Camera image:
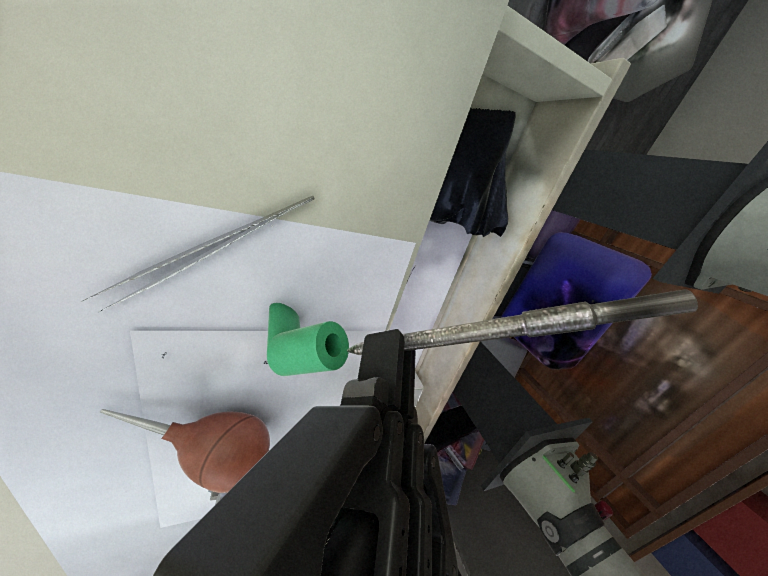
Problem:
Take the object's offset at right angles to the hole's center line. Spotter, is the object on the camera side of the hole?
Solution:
No
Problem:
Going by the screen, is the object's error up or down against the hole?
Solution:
The error is down on the screen.
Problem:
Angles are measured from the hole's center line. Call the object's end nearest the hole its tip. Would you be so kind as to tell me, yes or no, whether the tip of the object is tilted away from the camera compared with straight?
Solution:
No
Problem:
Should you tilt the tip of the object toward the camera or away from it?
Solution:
away
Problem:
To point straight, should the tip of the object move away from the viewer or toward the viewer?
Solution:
away
